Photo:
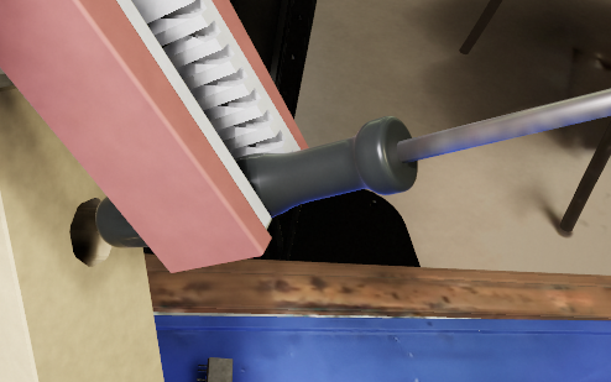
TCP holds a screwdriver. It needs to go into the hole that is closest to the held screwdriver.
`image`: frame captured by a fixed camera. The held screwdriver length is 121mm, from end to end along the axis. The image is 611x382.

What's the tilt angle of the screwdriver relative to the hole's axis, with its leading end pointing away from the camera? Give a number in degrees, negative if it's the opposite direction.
8
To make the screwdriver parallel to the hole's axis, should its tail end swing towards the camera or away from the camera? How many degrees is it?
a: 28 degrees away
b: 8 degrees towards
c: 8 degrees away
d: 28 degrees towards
c
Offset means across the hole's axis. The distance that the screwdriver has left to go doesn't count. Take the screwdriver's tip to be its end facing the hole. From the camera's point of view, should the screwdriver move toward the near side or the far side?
Toward the far side.
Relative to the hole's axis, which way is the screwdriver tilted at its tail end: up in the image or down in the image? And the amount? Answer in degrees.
up, 11 degrees
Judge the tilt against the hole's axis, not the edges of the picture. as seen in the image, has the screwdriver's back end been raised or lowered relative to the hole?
it's been raised.
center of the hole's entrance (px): [93, 232]
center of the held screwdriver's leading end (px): [110, 222]
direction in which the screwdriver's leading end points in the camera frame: [-0.79, 0.18, 0.59]
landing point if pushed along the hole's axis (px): [87, 221]
